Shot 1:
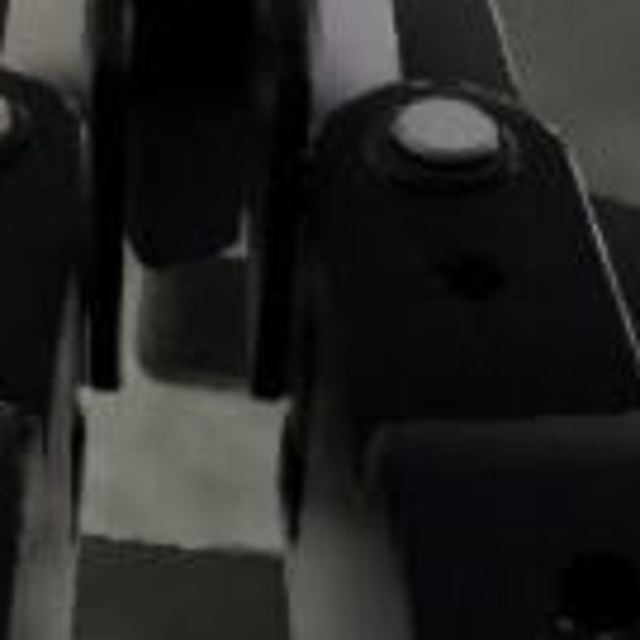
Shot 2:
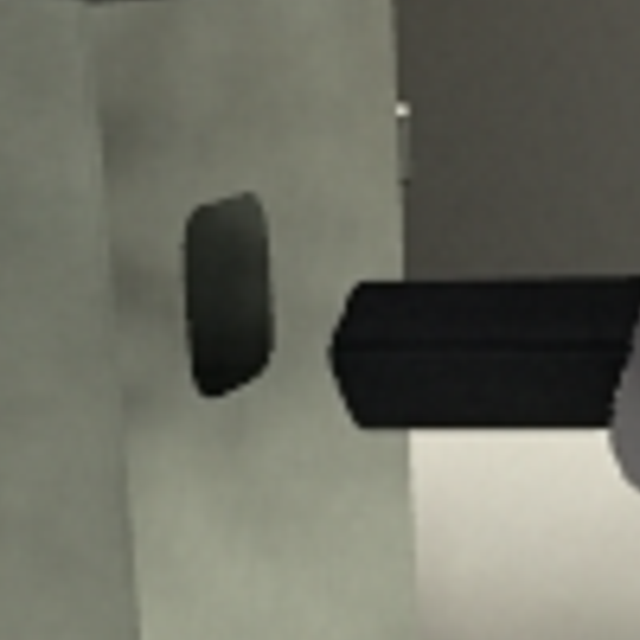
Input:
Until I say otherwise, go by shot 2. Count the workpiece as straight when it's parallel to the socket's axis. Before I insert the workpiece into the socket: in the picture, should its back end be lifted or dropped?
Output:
Dropped
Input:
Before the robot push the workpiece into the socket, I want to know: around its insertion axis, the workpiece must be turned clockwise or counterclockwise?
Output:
Clockwise
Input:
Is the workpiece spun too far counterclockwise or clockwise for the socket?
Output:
Counterclockwise
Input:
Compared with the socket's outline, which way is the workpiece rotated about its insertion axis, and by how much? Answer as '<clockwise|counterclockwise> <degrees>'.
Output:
counterclockwise 28.8
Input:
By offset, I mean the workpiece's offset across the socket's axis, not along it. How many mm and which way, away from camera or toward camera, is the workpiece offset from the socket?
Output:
6 mm away from the camera.
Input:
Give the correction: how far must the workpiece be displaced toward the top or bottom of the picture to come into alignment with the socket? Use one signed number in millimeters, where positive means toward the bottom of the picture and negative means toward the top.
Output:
-4 mm
